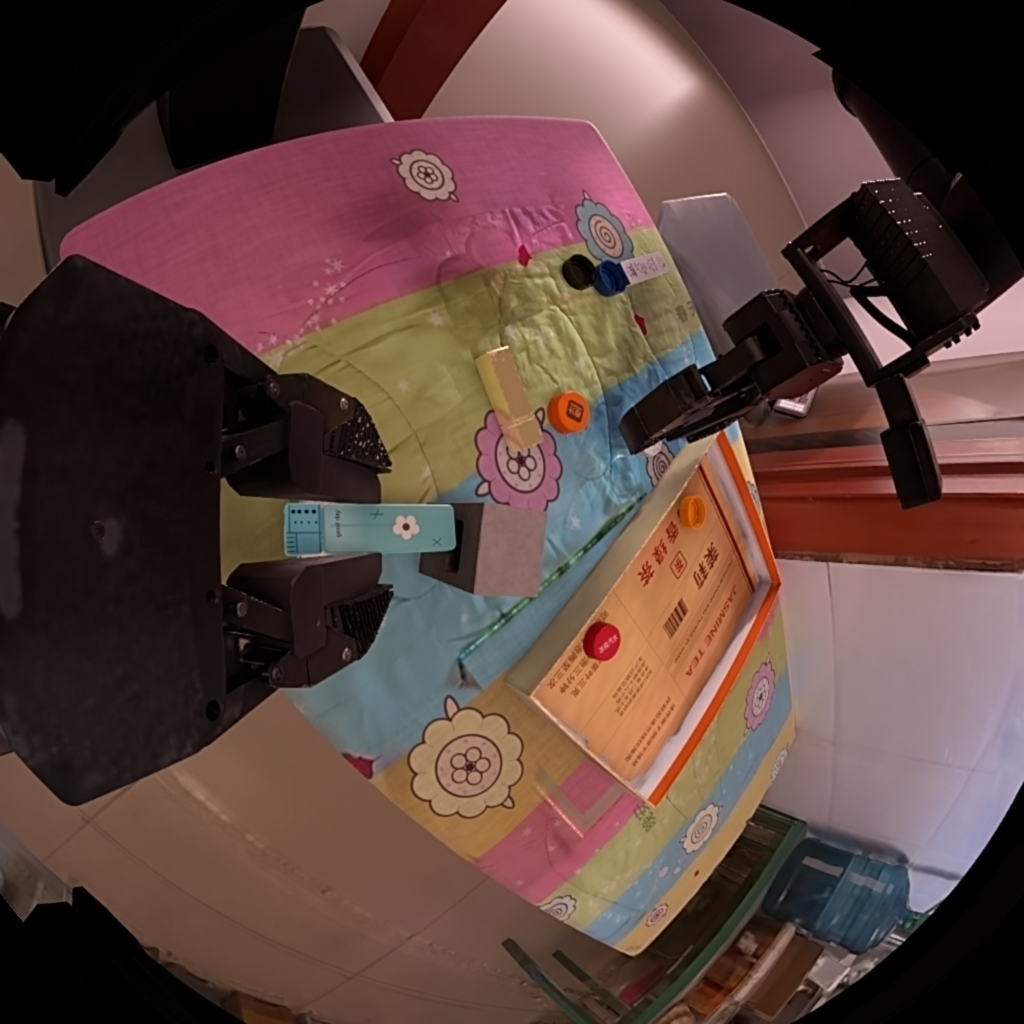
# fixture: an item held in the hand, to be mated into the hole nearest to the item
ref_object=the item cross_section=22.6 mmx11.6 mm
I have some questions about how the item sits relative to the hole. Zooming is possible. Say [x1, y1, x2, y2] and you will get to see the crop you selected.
[270, 380, 530, 640]
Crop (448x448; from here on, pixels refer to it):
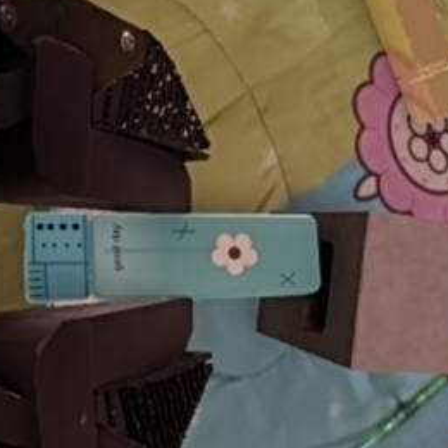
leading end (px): (313, 254)
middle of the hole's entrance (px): (317, 287)
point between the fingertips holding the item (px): (178, 254)
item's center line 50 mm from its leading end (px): (143, 257)
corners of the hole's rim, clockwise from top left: (311, 239), (335, 241), (323, 337), (301, 329)
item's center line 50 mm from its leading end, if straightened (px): (145, 233)
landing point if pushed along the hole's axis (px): (324, 255)
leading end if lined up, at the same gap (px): (306, 286)
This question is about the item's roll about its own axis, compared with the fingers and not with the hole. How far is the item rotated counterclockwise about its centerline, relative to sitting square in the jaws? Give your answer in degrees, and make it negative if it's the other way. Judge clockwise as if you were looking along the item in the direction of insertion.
8
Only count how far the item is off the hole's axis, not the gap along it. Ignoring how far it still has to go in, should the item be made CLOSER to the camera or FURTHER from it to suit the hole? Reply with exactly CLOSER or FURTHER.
FURTHER
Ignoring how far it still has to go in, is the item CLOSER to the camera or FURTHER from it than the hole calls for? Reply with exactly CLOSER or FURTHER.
CLOSER
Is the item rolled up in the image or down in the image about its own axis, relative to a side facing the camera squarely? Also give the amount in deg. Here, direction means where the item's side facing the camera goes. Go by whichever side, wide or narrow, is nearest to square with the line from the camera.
up, 7 deg
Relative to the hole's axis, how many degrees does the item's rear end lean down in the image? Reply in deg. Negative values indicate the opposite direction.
7
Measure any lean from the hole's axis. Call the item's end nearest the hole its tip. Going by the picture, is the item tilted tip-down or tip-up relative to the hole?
tip-up
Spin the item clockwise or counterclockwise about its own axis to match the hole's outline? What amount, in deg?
clockwise, 10 deg
